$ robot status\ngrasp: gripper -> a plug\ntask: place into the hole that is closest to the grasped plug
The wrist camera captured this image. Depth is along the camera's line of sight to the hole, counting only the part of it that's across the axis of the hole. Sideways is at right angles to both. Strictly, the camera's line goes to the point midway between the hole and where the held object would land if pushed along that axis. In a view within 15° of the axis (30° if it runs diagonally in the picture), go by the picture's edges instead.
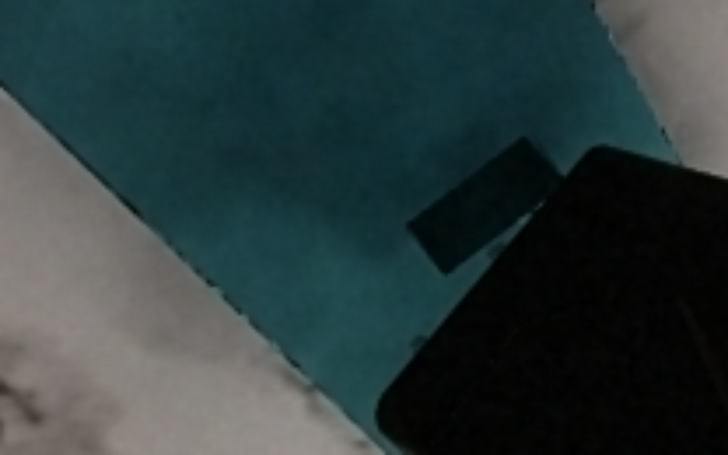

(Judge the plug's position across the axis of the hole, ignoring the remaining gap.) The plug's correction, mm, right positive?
8.8 mm
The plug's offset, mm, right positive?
-8.8 mm
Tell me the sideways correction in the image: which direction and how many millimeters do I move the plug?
Right, 8.8 mm
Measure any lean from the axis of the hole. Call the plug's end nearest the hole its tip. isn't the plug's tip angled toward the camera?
no
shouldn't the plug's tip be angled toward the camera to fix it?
yes
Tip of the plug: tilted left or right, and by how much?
Left by 18.4°
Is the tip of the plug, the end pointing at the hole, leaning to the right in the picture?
No
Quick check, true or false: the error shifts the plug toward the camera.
False
